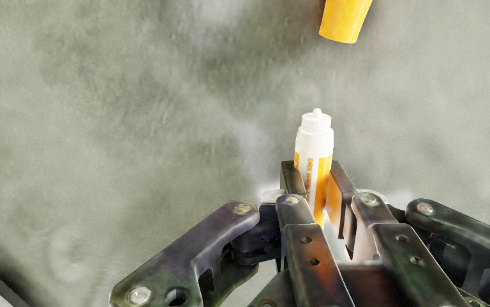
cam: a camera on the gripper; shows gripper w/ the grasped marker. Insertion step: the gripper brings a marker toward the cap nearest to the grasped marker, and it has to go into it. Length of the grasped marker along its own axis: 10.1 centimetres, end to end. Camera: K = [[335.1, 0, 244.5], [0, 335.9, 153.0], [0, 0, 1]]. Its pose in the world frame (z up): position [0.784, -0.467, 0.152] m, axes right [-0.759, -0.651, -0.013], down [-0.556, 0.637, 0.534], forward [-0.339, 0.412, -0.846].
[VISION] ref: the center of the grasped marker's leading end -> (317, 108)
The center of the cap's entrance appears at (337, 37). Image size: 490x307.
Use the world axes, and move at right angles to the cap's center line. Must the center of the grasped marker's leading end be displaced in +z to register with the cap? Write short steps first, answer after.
Move right ≈ -0.8 mm, along [-0.82, -0.50, 0.28]
Move away from the camera ≈ 7.3 mm, along [-0.24, -0.15, -0.96]
z: -0.8 × 0.28 + 7.3 × -0.96 = -7.2 mm
Answer: no

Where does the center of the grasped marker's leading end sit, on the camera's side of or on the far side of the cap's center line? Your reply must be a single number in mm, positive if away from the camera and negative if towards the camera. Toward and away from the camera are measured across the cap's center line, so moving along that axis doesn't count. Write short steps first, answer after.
Leading end at (317, 108), cap at (337, 37)
Gap along the axis ≈ 29.1 mm
Pushed straight in, it lands at (338, 41)
Its miss has a component of 3.7 px towards the camera
Scale that way ≈ 0.5 px/mm
Offset = 3.7 / 0.5 = 7.4 mm
Answer: -7.4

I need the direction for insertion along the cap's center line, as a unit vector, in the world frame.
[0.52, -0.86, 0.00]

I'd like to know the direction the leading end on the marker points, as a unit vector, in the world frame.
[0.65, -0.75, -0.14]

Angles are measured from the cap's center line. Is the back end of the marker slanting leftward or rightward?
It slants rightward.

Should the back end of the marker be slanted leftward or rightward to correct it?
It should be slanted leftward.

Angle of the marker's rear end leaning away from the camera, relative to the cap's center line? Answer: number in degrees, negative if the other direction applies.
-5

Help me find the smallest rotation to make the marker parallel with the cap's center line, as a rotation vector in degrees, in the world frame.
[-7, -4, -9]

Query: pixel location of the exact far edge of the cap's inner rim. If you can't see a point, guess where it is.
(338, 34)

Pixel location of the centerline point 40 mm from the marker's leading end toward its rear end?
(310, 187)
